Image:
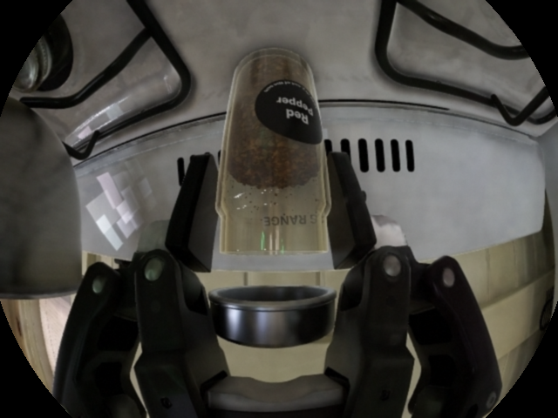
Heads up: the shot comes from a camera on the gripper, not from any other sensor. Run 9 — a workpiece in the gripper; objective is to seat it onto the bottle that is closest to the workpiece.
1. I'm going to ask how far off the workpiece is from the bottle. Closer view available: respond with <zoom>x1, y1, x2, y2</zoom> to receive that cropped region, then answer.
<zoom>150, 170, 380, 400</zoom>
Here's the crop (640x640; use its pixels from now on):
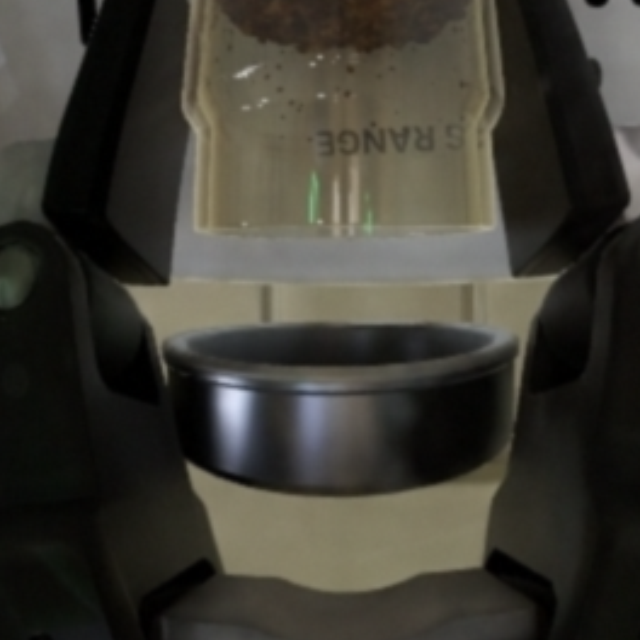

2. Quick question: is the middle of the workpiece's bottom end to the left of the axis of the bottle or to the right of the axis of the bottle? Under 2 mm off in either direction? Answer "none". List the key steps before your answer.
Leading end at (340, 337), bottle at (344, 234)
Gap along the axis ≈ 13.8 mm
Pushed straight on, it lands at (338, 234)
Its miss has a component of 6.2 px to the left
Scale that way ≈ 7.64 px/mm
Offset = 6.2 / 7.64 = 0.8 mm
Answer: none

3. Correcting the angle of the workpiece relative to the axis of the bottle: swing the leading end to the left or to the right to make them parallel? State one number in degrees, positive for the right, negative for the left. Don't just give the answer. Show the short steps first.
Leading end at (340, 337)
10 mm back along its center line: (341, 410)
If it were straight, that would be at (341, 410)
The difference has a component of 0.3 px to the right
At about 7.63 px/mm, that's 0.3 / 7.63 = 0.0 mm
Its rear end leans asin(0.0 / 10) = 0° that way
Answer: 0
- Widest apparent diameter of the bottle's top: 301 px
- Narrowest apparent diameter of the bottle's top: 14 px
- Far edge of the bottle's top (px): (344, 239)
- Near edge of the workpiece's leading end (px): (339, 369)
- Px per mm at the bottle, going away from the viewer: 0.3
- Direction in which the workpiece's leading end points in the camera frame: [-0.02, -0.96, 0.27]
